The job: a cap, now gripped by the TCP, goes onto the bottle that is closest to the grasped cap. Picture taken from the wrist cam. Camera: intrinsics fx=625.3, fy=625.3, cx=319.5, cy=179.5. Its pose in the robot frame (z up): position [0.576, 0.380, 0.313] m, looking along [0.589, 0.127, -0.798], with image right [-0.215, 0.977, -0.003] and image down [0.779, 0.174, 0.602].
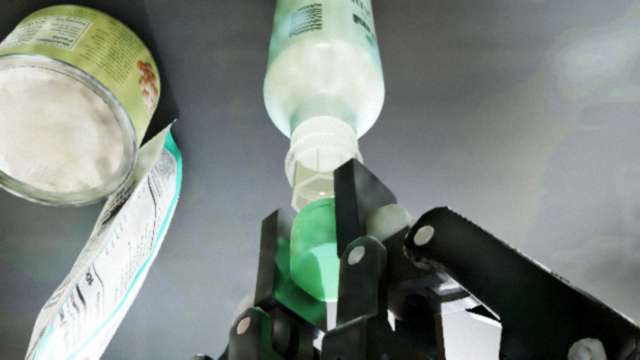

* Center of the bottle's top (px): (324, 200)
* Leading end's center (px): (333, 229)
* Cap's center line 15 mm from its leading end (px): (334, 264)
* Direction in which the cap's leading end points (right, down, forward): [0.00, -0.60, 0.80]
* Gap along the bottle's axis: 8.7 mm
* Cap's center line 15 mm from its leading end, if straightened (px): (334, 264)

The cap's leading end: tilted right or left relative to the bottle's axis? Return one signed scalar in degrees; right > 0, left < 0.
0

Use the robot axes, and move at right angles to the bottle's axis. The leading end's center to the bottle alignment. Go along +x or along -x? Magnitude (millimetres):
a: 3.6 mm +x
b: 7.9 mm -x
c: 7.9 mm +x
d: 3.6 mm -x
d

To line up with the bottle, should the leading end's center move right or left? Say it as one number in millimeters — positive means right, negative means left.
-2.8

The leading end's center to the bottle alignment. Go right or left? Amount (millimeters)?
Left, 2.8 mm

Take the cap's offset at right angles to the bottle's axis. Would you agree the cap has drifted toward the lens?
No

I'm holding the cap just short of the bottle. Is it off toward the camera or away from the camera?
It's off away from the camera.

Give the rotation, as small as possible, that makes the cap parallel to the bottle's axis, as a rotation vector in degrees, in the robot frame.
[0, 0, 0]

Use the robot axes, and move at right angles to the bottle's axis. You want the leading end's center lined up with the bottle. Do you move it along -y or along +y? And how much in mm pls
-y, 3.8 mm

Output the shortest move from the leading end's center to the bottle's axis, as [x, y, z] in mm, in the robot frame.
[-3.6, -3.8, 0.0]

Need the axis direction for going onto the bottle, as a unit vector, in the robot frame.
[0.00, 0.00, -1.00]

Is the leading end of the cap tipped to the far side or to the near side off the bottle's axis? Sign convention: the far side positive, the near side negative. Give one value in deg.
0
